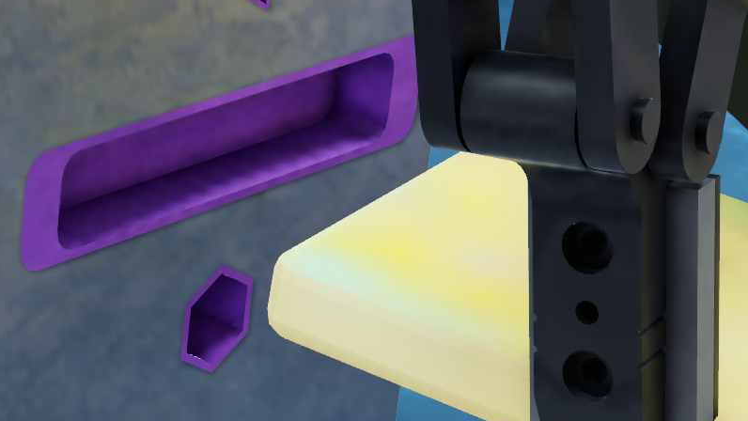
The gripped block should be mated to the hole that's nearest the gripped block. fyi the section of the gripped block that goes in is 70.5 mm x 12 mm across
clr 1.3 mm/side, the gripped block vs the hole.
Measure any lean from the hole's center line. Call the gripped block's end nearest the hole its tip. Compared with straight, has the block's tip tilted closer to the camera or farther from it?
Closer to the camera.

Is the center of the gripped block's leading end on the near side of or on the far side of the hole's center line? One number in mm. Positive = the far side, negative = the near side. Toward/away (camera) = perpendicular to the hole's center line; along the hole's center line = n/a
-0.2
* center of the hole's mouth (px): (235, 146)
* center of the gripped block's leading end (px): (388, 215)
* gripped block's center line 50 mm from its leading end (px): (716, 340)
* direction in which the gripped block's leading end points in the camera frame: [-0.84, -0.33, 0.42]
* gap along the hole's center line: 28.7 mm
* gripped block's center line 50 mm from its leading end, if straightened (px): (692, 337)
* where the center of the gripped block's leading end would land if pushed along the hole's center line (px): (231, 152)
